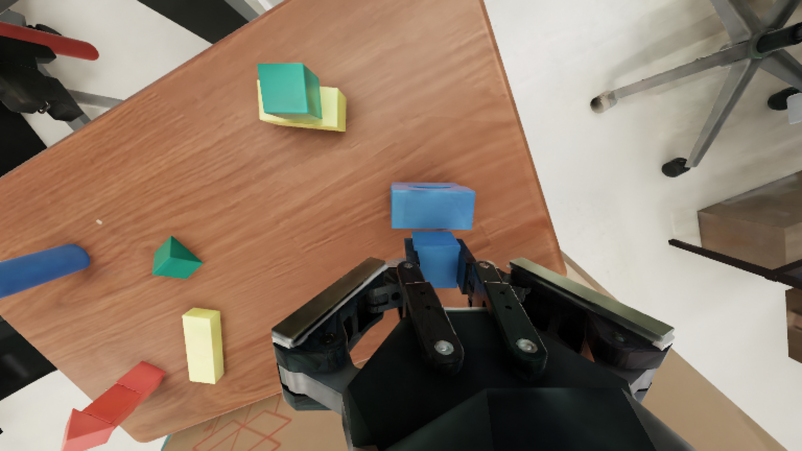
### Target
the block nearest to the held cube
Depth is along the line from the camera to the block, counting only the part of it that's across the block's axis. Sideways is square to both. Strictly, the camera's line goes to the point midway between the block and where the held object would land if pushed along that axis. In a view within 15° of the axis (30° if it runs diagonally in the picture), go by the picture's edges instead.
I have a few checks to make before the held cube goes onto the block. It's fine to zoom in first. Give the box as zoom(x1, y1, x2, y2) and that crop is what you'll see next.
zoom(370, 170, 530, 330)
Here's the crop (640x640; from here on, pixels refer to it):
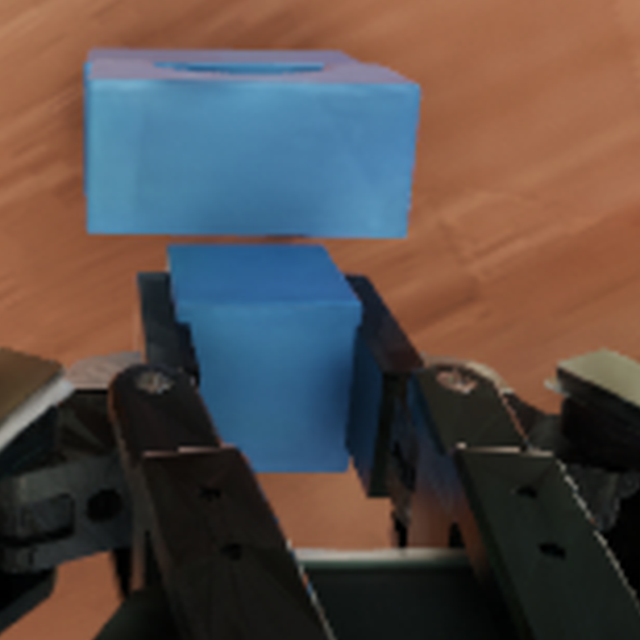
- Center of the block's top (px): [250, 161]
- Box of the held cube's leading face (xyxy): [163, 242, 323, 391]
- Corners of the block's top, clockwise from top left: [85, 78], [423, 83], [407, 240], [85, 235]
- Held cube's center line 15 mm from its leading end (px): [253, 354]
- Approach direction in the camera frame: [0.01, -0.28, 0.96]
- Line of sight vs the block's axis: 14°
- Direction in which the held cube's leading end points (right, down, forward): [-0.03, -0.31, 0.95]
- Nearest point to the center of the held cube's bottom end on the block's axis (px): [253, 167]
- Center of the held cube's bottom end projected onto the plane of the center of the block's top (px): [238, 309]
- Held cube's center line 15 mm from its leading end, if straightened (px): [250, 351]

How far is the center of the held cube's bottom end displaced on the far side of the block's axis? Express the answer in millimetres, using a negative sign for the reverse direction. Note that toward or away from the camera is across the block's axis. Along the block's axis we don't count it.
26.5

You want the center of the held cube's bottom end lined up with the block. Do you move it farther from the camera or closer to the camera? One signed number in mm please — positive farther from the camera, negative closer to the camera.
-26.5

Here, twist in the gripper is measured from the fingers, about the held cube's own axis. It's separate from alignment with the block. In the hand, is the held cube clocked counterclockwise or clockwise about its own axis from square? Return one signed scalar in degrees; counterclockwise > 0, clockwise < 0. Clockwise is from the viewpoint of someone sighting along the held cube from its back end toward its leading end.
1

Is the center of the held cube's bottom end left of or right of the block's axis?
Left

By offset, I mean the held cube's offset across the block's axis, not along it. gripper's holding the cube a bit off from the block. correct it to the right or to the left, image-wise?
to the right
